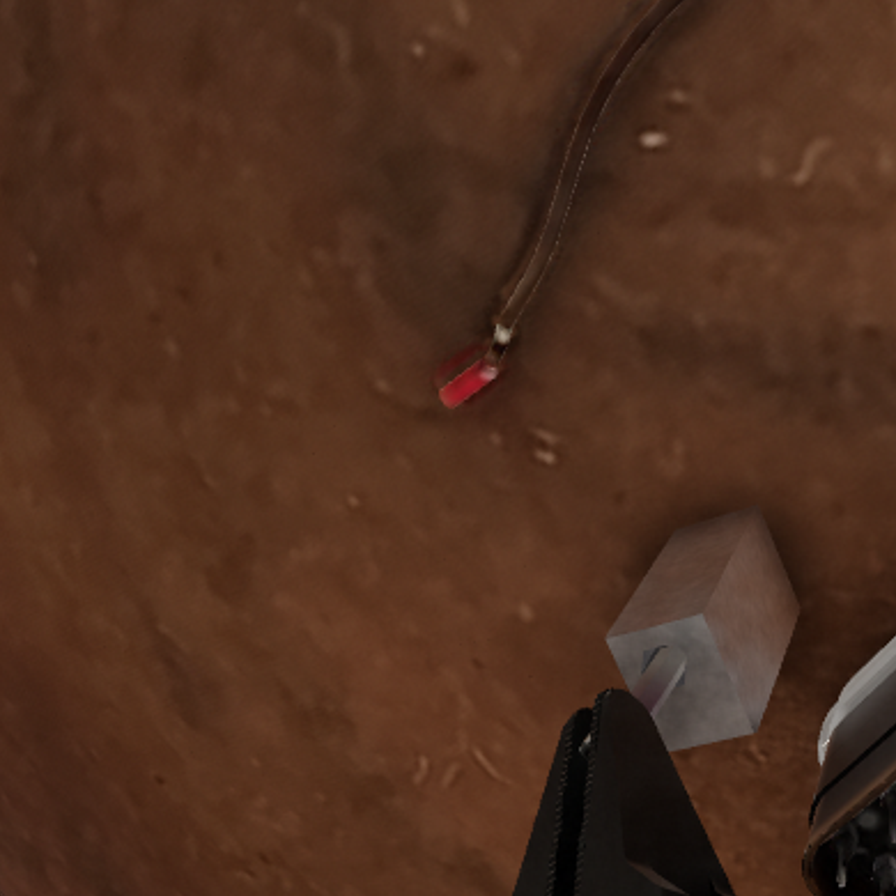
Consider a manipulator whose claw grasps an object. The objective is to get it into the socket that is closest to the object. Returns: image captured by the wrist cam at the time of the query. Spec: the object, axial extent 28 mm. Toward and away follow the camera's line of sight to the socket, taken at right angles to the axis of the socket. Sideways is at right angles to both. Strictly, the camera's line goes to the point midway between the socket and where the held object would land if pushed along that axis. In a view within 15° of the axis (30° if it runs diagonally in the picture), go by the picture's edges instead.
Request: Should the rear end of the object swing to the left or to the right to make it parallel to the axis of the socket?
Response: right

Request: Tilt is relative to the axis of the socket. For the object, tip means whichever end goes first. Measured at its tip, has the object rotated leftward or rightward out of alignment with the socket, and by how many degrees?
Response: Rightward, 3°

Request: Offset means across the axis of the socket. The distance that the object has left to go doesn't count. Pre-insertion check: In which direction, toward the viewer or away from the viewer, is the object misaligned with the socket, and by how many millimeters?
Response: Toward the viewer, 4.1 mm

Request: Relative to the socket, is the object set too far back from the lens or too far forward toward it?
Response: Too far forward toward the lens, 4.1 mm.
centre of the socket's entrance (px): (663, 668)
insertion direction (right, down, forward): [0.29, -0.25, 0.92]
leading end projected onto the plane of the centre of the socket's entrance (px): (678, 649)
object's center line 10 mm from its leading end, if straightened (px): (654, 693)
